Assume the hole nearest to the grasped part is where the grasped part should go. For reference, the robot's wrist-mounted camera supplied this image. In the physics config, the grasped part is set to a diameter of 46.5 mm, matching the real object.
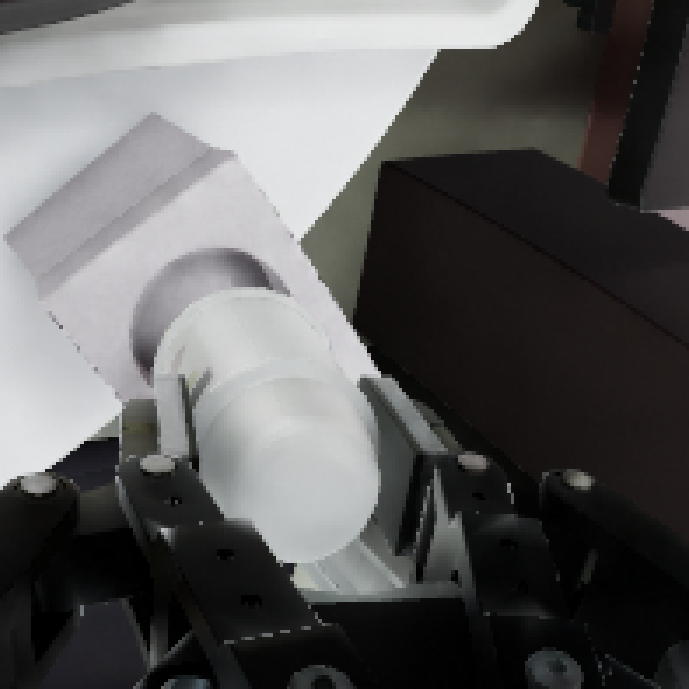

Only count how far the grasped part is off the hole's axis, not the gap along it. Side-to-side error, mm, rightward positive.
1.6 mm
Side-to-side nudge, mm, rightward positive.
-1.6 mm
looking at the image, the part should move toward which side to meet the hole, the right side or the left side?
the left side
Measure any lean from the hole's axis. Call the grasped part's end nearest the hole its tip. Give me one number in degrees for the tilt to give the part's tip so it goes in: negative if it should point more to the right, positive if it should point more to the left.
+6.5°
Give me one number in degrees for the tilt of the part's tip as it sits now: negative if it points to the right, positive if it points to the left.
-6.5°
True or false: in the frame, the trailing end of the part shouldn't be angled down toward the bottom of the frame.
False
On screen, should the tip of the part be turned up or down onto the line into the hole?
up
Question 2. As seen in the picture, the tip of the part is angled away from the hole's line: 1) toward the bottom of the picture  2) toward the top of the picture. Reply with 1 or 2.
1
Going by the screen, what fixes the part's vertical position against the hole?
Bring it higher
